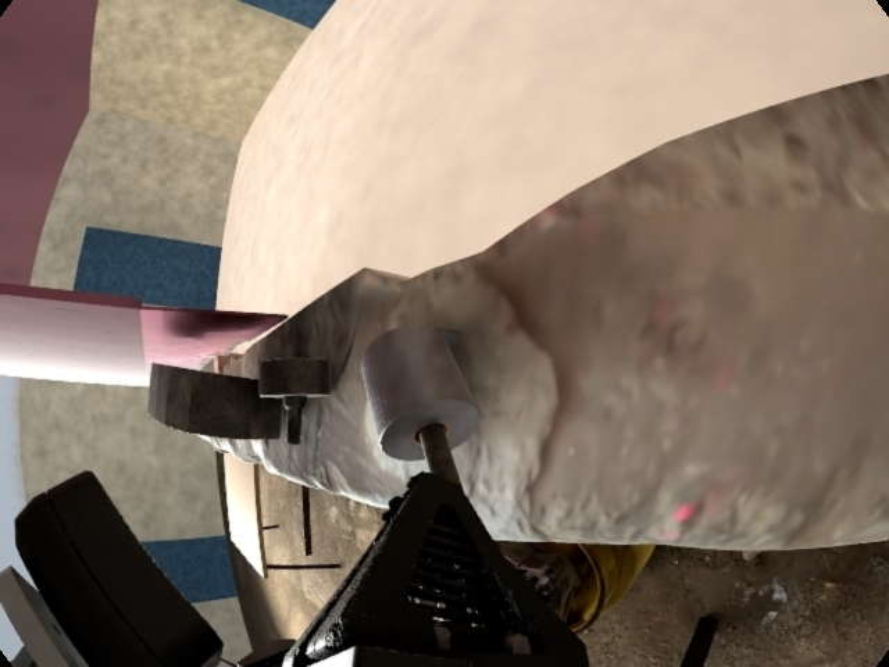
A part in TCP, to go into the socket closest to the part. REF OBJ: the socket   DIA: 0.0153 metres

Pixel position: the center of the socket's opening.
(431, 433)
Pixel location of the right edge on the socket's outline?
(447, 428)
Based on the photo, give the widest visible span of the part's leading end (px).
25
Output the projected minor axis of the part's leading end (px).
16
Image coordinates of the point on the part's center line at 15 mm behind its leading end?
(439, 460)
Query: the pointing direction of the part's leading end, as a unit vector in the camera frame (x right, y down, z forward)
[-0.23, -0.56, 0.79]
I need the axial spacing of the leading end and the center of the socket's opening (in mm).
4
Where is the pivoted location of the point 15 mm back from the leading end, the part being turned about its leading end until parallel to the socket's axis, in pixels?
(442, 462)
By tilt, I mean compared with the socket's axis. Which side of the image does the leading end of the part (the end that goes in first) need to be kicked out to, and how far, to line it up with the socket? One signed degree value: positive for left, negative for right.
3.2°
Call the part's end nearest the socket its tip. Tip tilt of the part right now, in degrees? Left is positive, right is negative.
-3.2°
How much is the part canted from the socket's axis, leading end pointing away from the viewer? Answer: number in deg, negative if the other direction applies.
+8.1
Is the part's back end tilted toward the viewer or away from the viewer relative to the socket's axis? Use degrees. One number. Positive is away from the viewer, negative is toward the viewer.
-8.1
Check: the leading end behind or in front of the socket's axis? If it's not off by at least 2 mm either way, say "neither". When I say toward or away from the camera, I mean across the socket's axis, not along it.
in front
